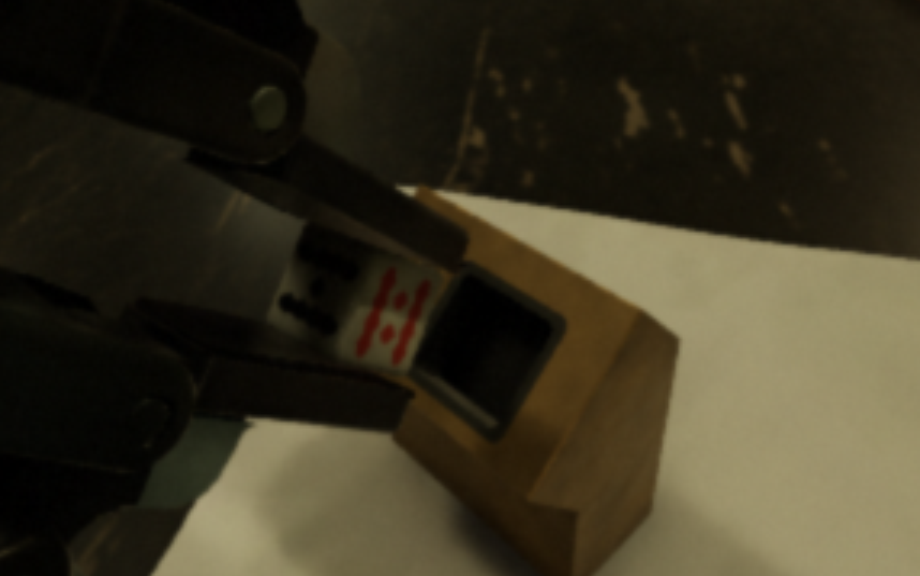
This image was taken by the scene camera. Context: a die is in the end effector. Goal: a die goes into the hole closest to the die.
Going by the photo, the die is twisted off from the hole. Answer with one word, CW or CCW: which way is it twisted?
CCW
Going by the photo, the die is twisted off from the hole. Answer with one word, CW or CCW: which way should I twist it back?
CW
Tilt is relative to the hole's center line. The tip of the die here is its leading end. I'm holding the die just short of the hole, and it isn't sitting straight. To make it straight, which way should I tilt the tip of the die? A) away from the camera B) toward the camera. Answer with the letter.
A
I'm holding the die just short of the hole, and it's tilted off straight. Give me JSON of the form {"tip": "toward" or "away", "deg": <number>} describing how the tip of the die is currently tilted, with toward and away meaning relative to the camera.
{"tip": "toward", "deg": 5}
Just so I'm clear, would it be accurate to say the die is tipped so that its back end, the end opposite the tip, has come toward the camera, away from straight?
No
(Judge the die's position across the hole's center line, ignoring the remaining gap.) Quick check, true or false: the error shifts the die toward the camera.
False
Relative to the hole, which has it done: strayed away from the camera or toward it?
away
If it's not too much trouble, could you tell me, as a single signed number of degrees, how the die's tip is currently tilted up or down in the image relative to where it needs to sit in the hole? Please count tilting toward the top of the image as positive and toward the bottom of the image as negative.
+4°
